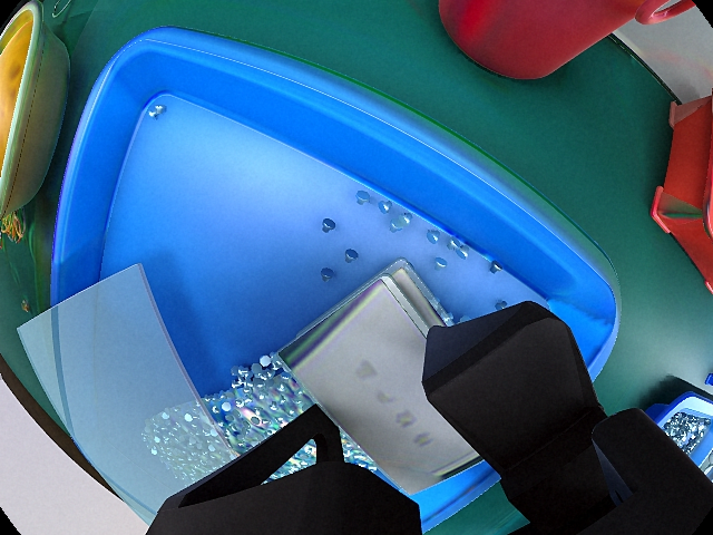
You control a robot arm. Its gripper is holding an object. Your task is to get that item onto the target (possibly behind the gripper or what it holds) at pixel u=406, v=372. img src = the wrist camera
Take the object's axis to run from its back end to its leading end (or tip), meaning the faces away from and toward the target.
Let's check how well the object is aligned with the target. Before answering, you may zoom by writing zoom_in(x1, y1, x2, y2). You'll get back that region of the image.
zoom_in(170, 125, 580, 535)
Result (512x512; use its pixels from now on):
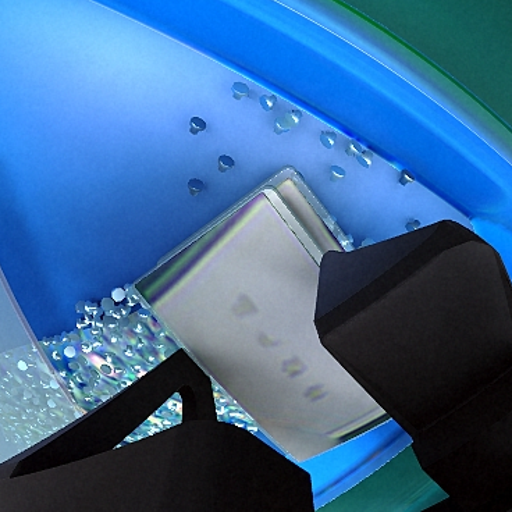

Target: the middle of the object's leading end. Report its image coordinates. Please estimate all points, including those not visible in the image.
(288, 352)

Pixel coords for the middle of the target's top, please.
(295, 308)

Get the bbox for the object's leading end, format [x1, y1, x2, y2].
[130, 180, 427, 461]

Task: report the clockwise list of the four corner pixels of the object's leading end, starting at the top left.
(130, 283), (270, 180), (427, 394), (297, 461)

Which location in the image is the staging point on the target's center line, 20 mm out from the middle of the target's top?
(299, 339)

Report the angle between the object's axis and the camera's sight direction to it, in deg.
33

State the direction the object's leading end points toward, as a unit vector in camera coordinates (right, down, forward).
[0.15, -0.11, 0.98]

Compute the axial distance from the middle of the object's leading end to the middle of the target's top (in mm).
22.3

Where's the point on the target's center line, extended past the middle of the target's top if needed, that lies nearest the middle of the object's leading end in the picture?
(299, 343)

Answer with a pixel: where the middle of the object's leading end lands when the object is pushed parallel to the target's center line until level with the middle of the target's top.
(285, 316)

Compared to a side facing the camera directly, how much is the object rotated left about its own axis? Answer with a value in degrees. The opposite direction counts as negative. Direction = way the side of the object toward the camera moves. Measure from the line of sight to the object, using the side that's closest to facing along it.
36

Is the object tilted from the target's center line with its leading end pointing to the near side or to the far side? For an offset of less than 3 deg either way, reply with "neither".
Far side

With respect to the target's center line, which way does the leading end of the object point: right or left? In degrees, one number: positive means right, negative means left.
3

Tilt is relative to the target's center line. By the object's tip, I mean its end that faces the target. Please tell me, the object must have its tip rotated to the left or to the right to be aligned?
To the left.
